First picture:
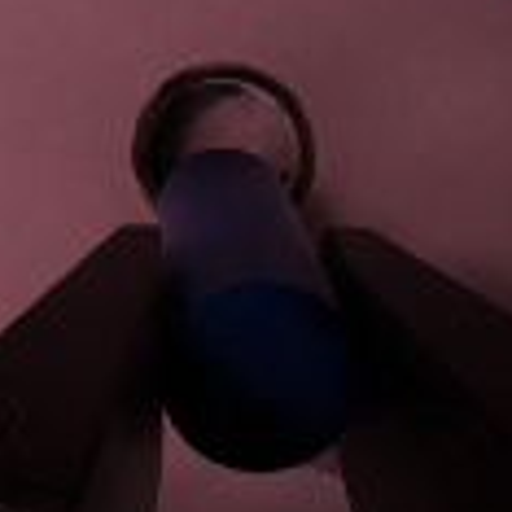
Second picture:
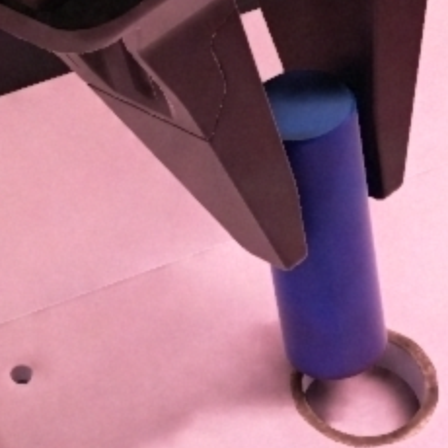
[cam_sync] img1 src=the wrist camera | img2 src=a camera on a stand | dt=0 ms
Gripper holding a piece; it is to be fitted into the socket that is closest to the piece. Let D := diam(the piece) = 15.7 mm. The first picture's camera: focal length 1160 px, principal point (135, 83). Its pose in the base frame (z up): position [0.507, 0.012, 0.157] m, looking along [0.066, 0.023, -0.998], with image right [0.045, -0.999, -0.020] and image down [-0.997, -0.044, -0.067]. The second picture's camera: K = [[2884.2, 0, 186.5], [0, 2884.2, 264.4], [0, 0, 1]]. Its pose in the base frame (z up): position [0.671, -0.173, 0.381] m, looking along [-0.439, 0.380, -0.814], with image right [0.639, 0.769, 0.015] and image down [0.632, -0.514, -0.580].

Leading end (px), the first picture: (223, 210)
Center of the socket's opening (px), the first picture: (224, 154)
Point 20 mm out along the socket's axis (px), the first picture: (234, 152)
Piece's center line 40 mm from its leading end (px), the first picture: (251, 336)
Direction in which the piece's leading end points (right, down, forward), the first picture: [0.01, -0.16, 0.99]
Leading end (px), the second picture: (335, 344)
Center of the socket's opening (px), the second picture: (363, 384)
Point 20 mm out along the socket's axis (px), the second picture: (372, 309)
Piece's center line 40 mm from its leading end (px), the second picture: (306, 152)
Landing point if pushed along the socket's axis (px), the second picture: (334, 356)
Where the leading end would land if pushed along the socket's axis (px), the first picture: (221, 209)
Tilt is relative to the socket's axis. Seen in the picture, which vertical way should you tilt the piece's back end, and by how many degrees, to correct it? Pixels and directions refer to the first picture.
Up, 13°
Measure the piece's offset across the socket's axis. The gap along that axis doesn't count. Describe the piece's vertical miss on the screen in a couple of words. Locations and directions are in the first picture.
Too far down
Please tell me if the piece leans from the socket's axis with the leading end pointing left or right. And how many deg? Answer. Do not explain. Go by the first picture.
0 degrees
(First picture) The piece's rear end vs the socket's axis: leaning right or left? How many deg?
0 degrees
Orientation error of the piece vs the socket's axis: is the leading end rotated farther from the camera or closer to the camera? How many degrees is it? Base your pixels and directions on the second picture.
Closer, 8 degrees
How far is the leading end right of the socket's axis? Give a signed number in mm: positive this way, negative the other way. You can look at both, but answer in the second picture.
-4.9
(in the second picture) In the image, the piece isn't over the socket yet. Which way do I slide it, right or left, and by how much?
Right, 4.9 mm
